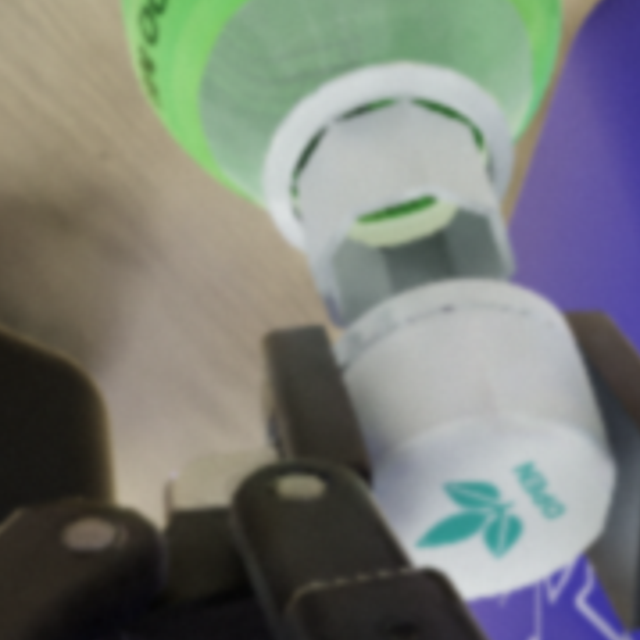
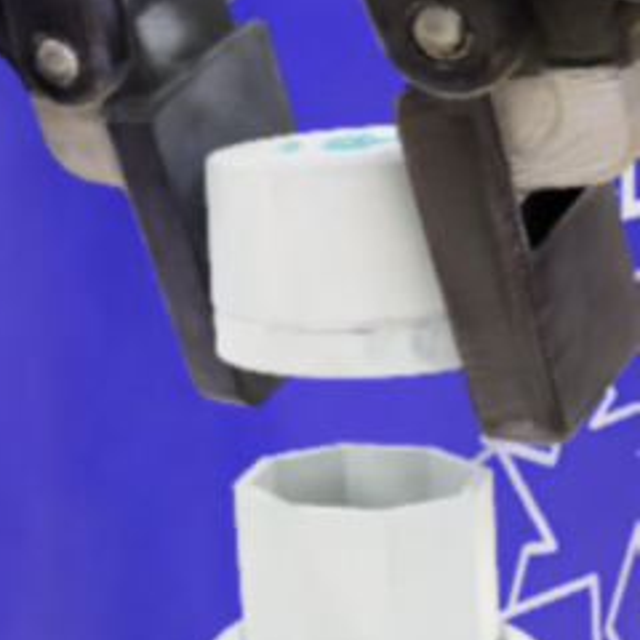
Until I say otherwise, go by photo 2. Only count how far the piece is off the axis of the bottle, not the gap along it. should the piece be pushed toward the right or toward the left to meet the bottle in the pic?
toward the left

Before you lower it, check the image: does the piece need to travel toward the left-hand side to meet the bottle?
Yes

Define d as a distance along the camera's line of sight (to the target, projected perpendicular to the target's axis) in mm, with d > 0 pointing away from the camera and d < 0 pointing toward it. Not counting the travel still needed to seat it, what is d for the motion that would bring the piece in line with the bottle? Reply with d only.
-6.0
